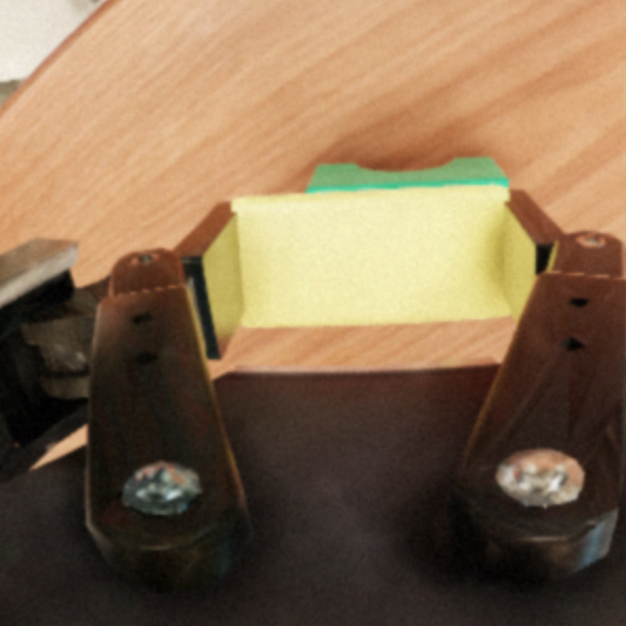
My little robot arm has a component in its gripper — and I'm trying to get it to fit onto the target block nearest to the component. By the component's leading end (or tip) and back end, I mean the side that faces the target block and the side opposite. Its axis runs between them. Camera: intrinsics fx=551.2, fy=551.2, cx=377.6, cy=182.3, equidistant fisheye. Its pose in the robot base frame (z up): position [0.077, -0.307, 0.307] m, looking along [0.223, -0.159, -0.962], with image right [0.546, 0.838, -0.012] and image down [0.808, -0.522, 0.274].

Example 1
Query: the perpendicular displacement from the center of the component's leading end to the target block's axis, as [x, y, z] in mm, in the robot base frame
[12.0, 4.6, 0.0]
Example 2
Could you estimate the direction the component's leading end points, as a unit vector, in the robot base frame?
[0.20, -0.13, -0.97]
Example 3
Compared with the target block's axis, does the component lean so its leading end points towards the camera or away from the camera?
Away
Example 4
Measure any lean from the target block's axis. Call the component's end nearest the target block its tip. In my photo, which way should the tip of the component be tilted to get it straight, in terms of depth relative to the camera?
Toward the camera
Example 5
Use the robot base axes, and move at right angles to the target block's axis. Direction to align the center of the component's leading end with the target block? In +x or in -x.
+x
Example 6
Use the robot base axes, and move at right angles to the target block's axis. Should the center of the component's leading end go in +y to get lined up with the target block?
Yes
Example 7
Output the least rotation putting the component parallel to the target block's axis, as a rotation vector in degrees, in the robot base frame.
[8, 12, 0]
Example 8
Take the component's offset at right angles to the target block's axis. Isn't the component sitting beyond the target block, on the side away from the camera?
No
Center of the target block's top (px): (409, 230)
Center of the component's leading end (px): (372, 250)
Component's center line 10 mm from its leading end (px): (371, 257)
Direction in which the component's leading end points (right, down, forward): [0.01, -0.03, 1.00]
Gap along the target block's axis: 33.3 mm
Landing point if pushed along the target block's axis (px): (375, 206)
